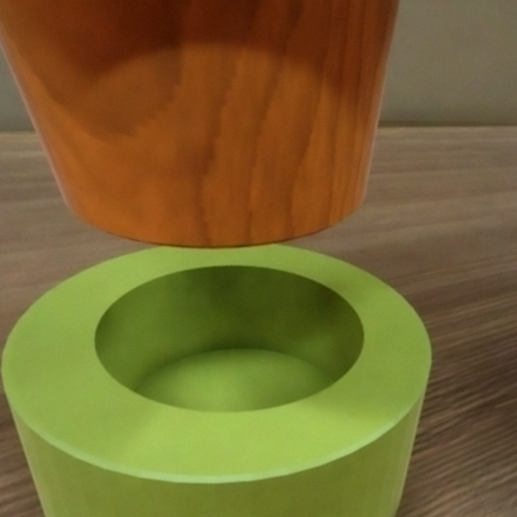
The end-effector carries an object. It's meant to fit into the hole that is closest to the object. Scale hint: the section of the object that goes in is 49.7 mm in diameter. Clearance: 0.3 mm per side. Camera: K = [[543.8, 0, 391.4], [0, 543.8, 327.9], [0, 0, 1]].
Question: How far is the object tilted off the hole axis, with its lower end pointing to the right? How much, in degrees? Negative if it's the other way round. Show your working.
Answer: Lower end at (225, 190)
20 mm back along its center line: (211, 49)
If it were straight, that would be at (221, 50)
The difference has a component of 9.5 px to the left
At about 7.67 px/mm, that's 9.5 / 7.67 = 1.2 mm
Its top leans asin(1.2 / 20) = 3° that way, so its lower end points to the right
Answer: 3

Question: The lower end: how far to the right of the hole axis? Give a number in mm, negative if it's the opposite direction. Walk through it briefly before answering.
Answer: Lower end at (225, 190), hole at (237, 325)
Gap along the axis ≈ 30.0 mm
Pushed straight in, it lands at (229, 344)
Its miss has a component of 9.0 px to the left
Scale that way ≈ 5.39 px/mm
Offset = 9.0 / 5.39 = 1.7 mm
Answer: -1.7

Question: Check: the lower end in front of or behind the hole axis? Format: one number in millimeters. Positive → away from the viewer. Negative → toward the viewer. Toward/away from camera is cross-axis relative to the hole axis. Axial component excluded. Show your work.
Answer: Lower end at (225, 190), hole at (237, 325)
Gap along the axis ≈ 30.0 mm
Pushed straight in, it lands at (229, 344)
Its miss has a component of 18.9 px toward the viewer
Scale that way ≈ 2.95 px/mm
Offset = 18.9 / 2.95 = 6.4 mm
Answer: -6.4
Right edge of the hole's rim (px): (361, 322)
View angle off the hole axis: 56°
